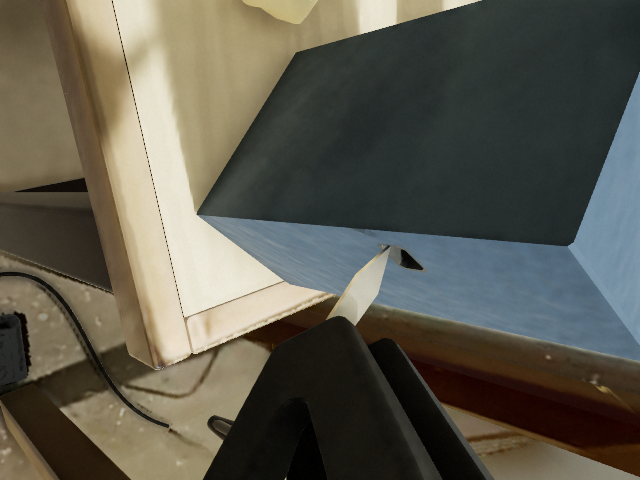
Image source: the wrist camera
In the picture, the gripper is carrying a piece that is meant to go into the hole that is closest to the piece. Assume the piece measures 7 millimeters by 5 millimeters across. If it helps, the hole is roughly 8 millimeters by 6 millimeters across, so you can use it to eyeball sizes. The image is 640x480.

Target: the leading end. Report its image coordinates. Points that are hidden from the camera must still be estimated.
[389, 245]
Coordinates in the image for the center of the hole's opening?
[402, 258]
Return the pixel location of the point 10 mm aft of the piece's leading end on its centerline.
[359, 292]
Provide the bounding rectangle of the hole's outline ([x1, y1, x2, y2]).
[378, 245, 426, 270]
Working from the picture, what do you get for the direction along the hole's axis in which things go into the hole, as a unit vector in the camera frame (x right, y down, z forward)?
[0.45, -0.84, 0.29]
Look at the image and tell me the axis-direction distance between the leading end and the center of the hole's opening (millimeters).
1 mm
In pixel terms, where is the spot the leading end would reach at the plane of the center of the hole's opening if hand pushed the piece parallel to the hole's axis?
[392, 241]
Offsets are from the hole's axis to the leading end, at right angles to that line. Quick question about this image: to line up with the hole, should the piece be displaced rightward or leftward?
It should be displaced rightward.
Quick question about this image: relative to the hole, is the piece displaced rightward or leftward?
It's displaced leftward.
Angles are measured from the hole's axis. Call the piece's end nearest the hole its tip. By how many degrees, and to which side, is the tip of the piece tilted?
6° to the right
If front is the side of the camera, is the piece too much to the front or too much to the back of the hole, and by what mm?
Too much to the front, 6 mm.
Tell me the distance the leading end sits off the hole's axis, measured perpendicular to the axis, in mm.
6 mm
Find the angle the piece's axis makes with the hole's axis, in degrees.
7°
